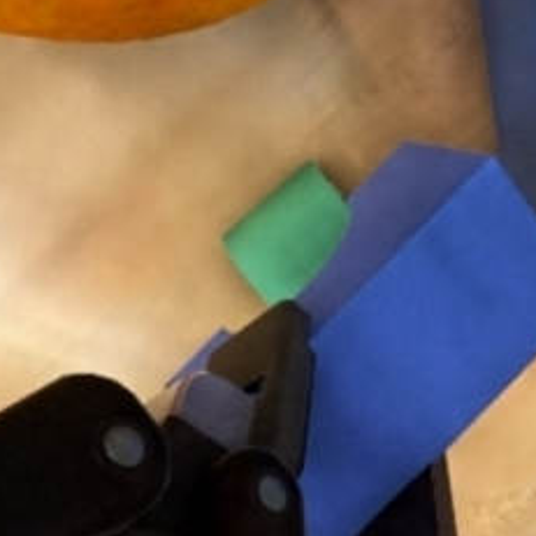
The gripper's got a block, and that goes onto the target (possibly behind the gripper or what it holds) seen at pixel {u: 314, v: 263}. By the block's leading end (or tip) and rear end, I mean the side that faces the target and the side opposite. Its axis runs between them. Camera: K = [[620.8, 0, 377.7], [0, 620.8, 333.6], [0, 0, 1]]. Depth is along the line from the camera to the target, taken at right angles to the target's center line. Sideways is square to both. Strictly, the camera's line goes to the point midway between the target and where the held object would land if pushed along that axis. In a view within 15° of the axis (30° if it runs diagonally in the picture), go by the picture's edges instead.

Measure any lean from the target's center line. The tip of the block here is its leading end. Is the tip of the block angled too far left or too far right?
Too far left

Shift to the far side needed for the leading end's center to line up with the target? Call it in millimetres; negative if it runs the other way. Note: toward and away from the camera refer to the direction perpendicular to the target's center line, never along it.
1.9

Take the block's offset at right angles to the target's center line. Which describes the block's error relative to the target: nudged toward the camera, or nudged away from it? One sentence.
It's nudged toward the camera.

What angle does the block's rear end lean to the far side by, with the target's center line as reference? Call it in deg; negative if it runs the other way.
-4

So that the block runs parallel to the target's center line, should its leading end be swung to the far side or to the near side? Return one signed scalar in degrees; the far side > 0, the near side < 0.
-4

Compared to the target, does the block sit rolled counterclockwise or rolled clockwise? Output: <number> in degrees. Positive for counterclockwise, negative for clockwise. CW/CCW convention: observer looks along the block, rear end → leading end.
2

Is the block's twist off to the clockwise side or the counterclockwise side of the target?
counterclockwise
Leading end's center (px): (338, 315)
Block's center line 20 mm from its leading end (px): (367, 346)
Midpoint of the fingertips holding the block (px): (334, 394)
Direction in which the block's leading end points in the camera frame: [-0.35, -0.34, 0.87]
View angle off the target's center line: 23 deg
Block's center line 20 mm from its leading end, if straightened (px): (357, 357)
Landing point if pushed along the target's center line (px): (312, 258)
